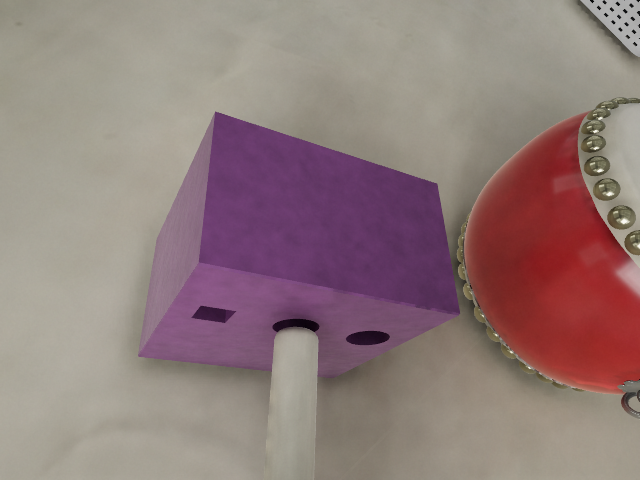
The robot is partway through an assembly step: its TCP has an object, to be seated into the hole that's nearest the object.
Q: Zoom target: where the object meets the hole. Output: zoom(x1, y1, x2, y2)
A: zoom(190, 200, 470, 480)
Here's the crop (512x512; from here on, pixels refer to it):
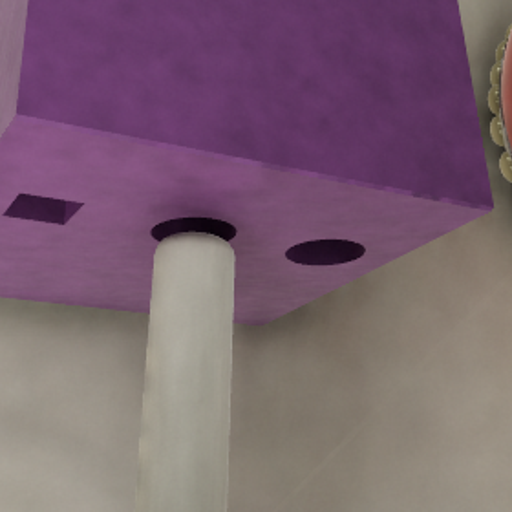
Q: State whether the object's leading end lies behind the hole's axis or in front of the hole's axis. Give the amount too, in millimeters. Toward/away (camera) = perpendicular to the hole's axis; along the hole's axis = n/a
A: 8 mm in front
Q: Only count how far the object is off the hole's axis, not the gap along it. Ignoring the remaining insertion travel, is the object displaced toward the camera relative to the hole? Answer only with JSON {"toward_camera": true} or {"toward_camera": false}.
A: {"toward_camera": true}
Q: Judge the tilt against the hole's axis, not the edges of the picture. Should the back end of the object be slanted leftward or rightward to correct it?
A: It should be slanted rightward.
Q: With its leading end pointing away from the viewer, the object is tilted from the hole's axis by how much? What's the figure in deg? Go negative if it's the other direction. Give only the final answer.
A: 1
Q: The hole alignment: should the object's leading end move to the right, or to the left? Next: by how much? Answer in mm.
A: 0 mm
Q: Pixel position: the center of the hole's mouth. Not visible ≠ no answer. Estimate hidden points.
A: (193, 232)
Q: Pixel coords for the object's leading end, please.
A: (195, 241)
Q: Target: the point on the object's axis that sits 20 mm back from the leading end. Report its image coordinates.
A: (189, 359)
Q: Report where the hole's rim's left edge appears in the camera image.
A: (150, 233)
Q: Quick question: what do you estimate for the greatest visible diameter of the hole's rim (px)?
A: 86
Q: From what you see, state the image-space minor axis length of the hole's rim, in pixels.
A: 30
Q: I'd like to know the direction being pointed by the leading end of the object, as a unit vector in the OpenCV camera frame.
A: [0.03, -0.86, 0.51]
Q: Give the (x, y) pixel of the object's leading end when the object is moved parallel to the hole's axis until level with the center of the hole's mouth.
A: (195, 217)
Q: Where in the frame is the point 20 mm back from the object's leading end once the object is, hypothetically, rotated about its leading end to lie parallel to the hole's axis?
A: (195, 360)
